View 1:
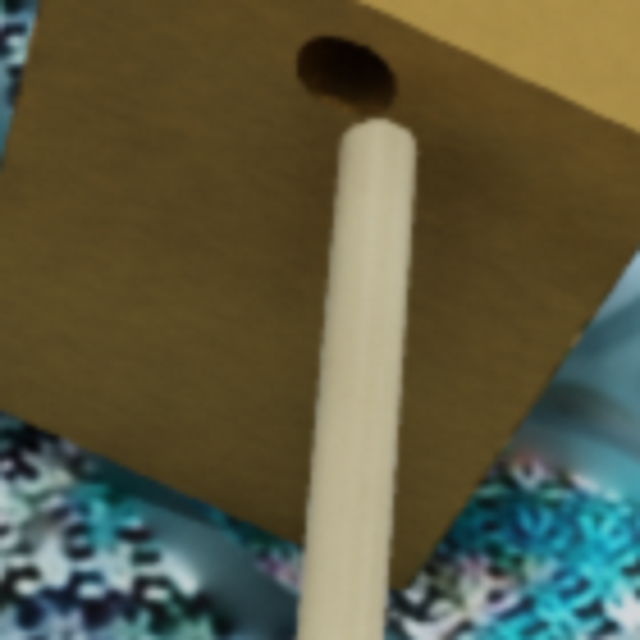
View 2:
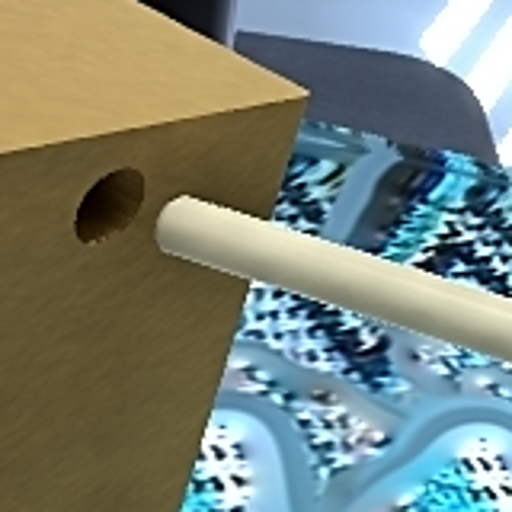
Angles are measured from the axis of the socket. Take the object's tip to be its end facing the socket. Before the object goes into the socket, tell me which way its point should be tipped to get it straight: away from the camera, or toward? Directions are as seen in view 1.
Toward
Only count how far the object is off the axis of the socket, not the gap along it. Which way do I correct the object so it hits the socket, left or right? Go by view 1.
left
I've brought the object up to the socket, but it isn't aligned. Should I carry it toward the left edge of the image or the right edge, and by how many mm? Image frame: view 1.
The left edge, 4 mm
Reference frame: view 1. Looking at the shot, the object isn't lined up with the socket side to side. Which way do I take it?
Left
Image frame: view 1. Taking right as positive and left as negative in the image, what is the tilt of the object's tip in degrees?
-14.9°
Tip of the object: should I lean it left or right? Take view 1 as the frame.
Right.
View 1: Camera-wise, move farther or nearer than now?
Nearer
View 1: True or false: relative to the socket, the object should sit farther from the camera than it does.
False
